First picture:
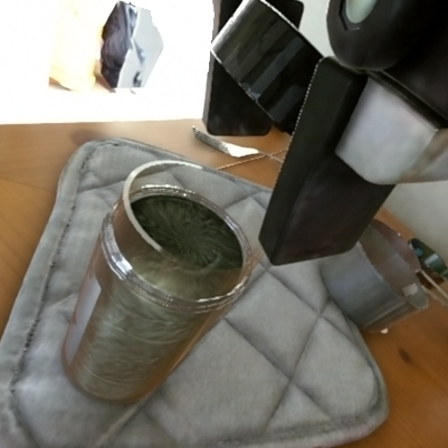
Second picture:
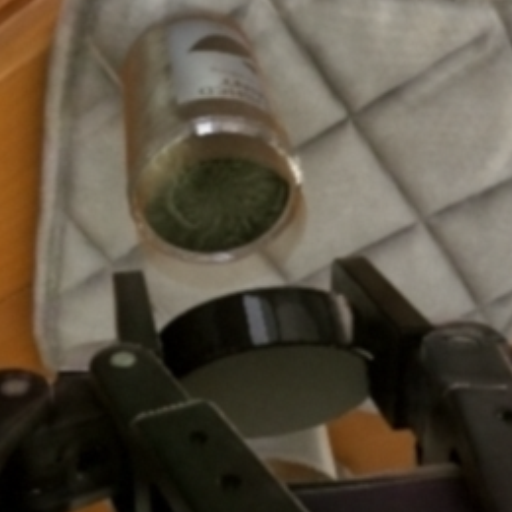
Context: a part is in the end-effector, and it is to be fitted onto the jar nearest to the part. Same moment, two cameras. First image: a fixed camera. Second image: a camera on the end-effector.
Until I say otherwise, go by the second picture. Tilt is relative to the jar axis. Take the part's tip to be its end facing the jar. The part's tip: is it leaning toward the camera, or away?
toward
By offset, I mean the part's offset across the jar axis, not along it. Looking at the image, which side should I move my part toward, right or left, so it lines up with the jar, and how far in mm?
Left, 2 mm
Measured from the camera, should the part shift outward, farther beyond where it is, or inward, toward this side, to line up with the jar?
Inward
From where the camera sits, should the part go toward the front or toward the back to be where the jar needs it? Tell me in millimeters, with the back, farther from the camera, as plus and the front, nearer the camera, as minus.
-10 mm
